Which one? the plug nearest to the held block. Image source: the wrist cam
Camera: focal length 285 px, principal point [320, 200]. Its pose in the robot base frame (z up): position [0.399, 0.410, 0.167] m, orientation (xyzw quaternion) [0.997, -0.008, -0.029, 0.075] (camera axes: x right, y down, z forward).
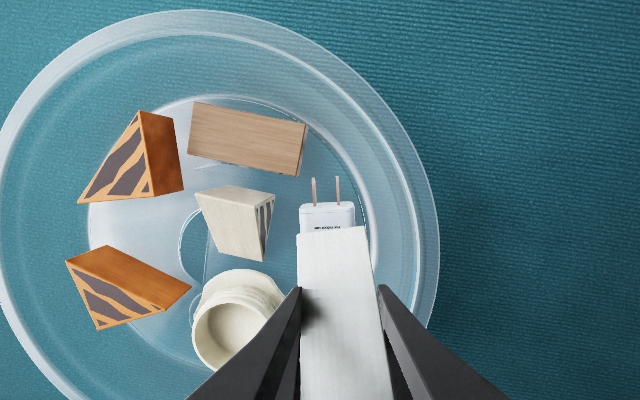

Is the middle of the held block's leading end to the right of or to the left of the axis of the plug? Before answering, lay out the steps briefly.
Leading end at [337, 276], plug at [328, 249]
Gap along the axis ≈ 28.8 mm
Pushed straight on, it lands at [337, 253]
Its miss has a component of 9.0 px to the right
Scale that way ≈ 1.94 px/mm
Offset = 9.0 / 1.94 = 4.6 mm
=> right
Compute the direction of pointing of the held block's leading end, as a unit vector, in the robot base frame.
[-0.01, 0.07, -1.00]
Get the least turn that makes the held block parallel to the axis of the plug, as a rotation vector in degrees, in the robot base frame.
[-4, 0, 0]
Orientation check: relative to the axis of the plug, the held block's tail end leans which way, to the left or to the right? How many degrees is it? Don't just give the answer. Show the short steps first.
Leading end at [337, 276]
30 mm back along its center line: [338, 322]
If it were straight, that would be at [337, 316]
The difference has a component of 0.8 px to the right
At about 3.21 px/mm, that's 0.8 / 3.21 = 0.2 mm
Its tail end leans asin(0.2 / 30) = 0° that way
=> 0 degrees
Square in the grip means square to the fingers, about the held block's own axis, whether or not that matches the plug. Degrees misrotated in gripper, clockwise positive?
-5°
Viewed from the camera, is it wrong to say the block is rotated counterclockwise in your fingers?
No
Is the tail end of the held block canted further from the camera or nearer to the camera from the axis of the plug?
further
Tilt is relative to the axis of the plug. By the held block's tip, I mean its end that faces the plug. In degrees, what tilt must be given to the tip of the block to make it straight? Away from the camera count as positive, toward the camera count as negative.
+4°
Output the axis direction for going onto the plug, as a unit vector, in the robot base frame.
[0.00, 0.00, -1.00]
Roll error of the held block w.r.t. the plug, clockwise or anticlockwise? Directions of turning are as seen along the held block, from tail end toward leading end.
anticlockwise
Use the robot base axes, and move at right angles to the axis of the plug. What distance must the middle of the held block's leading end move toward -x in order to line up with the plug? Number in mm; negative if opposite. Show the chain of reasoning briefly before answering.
Move to the right ≈ -4.6 mm, along [1.00, -0.05, 0.00]
Move further from the camera ≈ -1.9 mm, along [-0.05, -1.00, 0.00]
x: -4.6 × 1.0 + -1.9 × -0.05 = -4.5 mm
=> 4.5
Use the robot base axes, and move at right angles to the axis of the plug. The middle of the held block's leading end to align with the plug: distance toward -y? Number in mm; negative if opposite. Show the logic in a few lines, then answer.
Move to the right ≈ -4.6 mm, along [1.00, -0.05, 0.00]
Move further from the camera ≈ -1.9 mm, along [-0.05, -1.00, 0.00]
y: -4.6 × -0.05 + -1.9 × -1.0 = 2.1 mm
=> -2.1
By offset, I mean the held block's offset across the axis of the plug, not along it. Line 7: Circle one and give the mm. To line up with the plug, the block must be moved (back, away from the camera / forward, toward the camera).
Forward, toward the camera, 1.9 mm
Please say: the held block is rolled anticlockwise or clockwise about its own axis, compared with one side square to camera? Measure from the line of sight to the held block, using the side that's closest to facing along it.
anticlockwise
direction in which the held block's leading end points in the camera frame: [0.05, -0.22, 0.97]
